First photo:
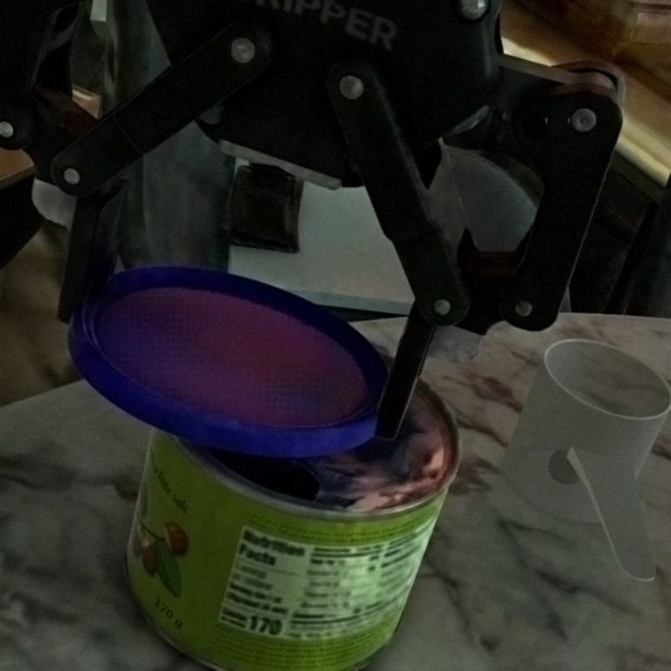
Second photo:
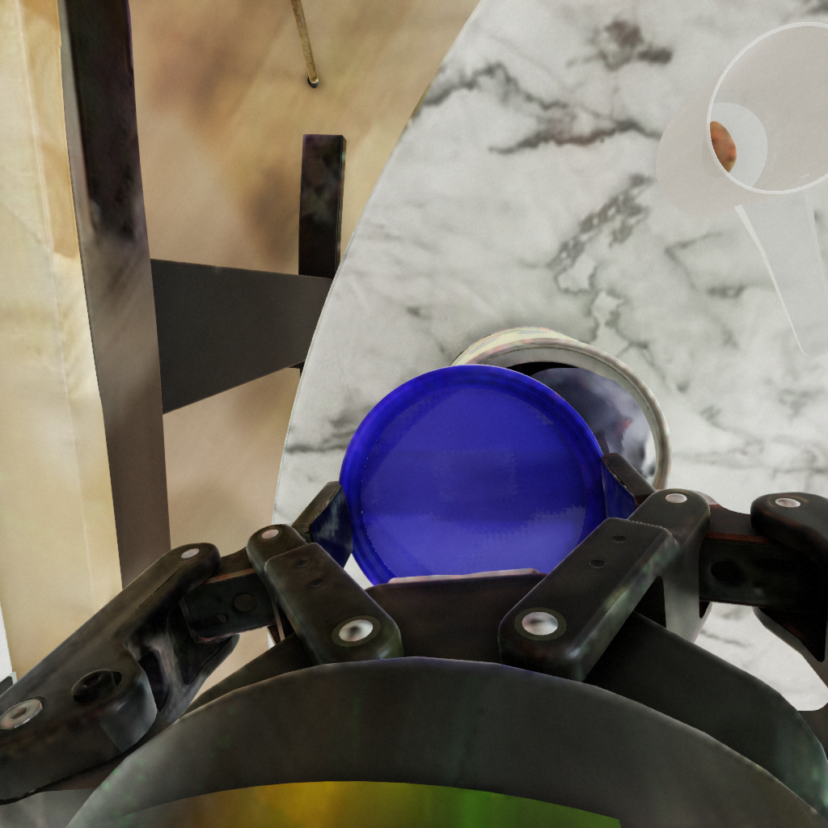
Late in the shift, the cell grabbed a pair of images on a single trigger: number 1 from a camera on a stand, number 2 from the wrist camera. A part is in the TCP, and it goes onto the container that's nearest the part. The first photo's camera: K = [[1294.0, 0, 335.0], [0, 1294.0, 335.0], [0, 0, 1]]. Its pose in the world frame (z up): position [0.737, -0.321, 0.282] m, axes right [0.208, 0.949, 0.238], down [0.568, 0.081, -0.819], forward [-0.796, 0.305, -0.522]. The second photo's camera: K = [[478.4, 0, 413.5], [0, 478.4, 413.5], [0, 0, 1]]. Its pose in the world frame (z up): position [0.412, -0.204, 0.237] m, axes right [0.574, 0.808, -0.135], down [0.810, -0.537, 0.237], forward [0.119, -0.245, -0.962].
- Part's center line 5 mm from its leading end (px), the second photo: [469, 502]
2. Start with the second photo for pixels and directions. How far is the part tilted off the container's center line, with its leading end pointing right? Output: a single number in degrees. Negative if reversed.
-1
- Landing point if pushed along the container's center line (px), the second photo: [470, 487]
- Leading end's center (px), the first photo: [230, 366]
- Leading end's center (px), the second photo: [469, 497]
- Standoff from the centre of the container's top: 8.5 mm
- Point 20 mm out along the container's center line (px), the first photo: [330, 349]
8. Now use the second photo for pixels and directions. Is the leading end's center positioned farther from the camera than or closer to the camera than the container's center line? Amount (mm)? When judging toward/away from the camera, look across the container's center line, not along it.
Farther, 5.9 mm
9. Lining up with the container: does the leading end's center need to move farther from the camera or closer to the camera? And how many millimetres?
Closer, 5.9 mm
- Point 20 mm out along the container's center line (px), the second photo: [546, 487]
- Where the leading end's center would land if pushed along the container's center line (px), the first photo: [224, 391]
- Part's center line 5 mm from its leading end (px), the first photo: [235, 349]
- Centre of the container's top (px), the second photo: [538, 464]
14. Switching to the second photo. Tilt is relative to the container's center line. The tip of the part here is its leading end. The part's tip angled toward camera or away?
away
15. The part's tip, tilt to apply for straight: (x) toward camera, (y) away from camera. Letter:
x
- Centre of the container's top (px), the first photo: [313, 409]
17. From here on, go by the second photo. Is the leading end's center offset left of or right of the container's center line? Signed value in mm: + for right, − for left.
-23.7
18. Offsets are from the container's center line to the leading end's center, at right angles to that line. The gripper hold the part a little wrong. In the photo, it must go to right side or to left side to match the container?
Right side
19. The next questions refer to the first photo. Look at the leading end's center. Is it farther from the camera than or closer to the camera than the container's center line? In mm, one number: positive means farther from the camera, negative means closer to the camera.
-2.7
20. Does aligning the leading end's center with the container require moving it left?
No
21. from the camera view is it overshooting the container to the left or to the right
to the left
